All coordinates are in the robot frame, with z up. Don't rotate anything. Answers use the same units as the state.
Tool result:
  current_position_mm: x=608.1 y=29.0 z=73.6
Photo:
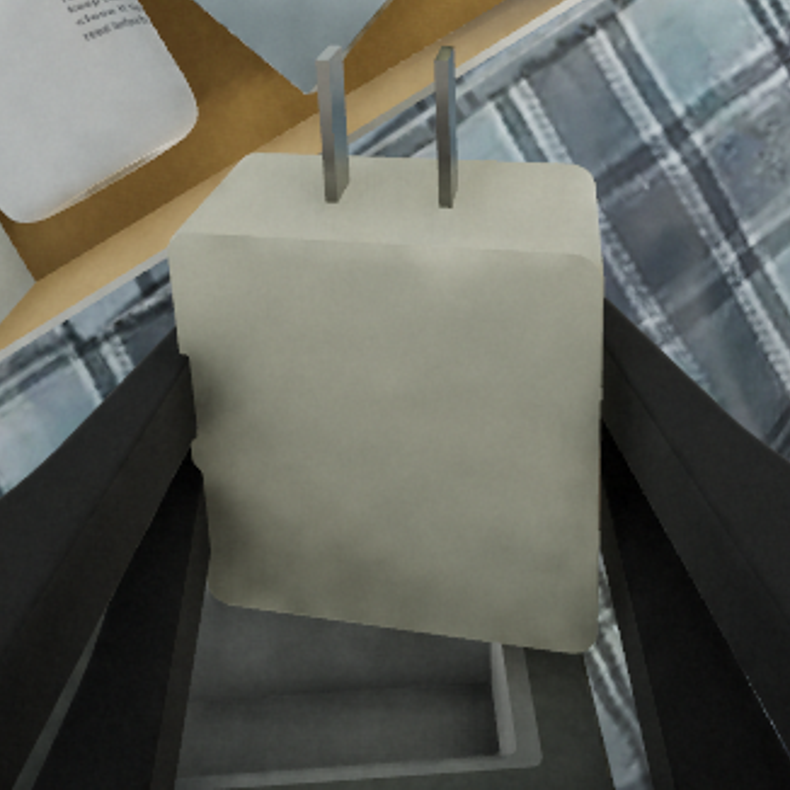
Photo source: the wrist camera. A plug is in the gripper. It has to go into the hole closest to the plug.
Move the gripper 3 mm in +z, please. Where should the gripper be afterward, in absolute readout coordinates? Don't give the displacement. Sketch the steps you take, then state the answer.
Now at x=608.1 y=29.0 z=73.6
Move by x=0.0 y=0.0 z=3.0
x: 608.1 + 0.0 = 608.1
y: 29.0 + 0.0 = 29.0
z: 73.6 + 3.0 = 76.6
Answer: x=608.1 y=29.0 z=76.6
